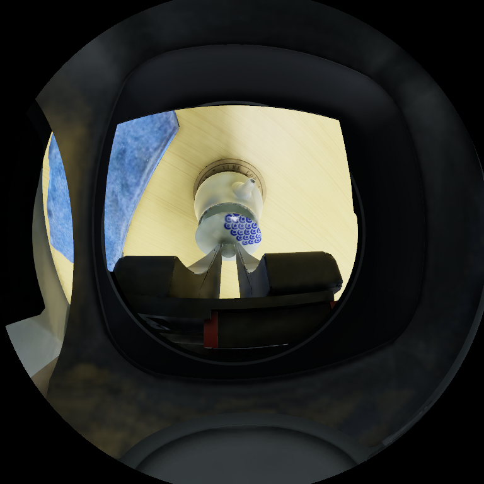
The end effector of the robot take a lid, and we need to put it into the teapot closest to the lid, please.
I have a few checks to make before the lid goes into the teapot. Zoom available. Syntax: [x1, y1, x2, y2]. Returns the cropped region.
[190, 160, 300, 270]
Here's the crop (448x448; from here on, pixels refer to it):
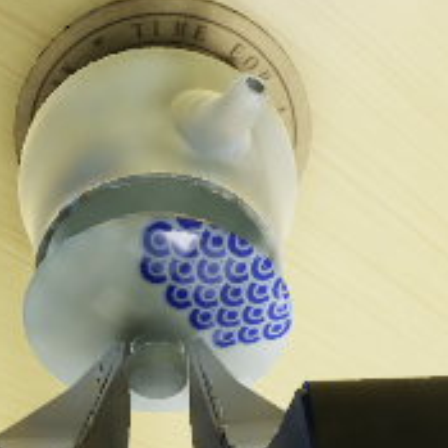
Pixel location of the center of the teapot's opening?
(158, 285)
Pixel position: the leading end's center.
(157, 294)
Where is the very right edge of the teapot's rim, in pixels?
(274, 284)
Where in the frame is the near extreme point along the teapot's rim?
(157, 180)
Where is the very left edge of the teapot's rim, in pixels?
(41, 287)
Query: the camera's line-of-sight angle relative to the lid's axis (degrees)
42.7°
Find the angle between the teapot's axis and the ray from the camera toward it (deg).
36.8°
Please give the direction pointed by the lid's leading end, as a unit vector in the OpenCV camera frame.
[-0.05, -0.72, 0.69]
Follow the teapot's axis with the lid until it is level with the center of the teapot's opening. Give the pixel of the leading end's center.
(157, 285)
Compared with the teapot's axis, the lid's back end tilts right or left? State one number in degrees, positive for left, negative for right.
0.9
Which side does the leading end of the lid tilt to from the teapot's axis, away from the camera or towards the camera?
Towards
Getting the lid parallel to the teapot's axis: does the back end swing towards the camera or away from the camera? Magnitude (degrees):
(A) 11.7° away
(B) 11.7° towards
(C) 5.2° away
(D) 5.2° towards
D
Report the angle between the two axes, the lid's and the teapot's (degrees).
5.3°
